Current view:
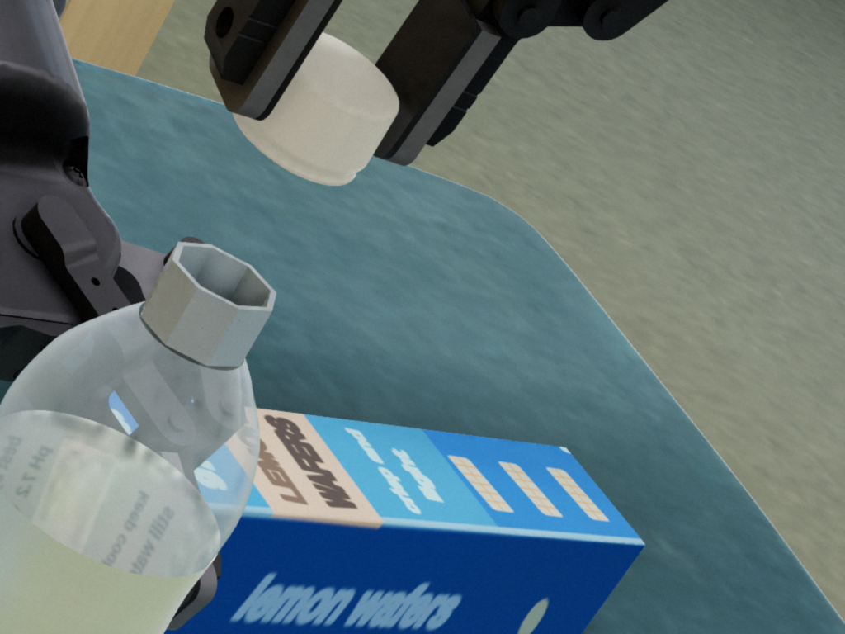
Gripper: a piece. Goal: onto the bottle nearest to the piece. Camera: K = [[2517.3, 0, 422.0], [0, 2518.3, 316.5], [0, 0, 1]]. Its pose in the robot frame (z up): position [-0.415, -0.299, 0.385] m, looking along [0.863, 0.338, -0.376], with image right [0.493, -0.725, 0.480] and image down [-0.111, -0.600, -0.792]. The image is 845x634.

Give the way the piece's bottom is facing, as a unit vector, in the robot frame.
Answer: [0.04, 0.09, -1.00]

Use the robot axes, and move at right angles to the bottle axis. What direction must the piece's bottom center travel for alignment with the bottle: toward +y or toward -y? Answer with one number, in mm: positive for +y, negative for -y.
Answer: -2.3

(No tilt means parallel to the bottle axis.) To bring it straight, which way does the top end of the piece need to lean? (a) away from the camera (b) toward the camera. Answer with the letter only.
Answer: a

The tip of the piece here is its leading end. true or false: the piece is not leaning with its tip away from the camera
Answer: false

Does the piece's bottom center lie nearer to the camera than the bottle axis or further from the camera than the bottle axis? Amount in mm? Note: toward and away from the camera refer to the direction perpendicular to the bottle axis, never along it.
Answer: 2.1 mm further

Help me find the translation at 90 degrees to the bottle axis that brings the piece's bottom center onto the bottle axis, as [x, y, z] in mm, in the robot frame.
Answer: [-1.2, -2.3, 0.0]

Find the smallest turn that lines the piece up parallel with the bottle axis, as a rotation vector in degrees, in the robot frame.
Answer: [-5, 2, 0]
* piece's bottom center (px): (293, 139)
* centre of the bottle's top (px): (225, 276)
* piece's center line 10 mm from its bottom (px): (317, 102)
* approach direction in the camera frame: [-0.48, 0.79, 0.38]
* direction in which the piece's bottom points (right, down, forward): [-0.52, 0.73, 0.44]
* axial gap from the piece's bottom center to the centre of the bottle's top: 33.8 mm
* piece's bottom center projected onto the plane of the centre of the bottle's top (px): (220, 269)
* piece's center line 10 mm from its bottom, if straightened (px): (315, 99)
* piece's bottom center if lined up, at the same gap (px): (298, 146)
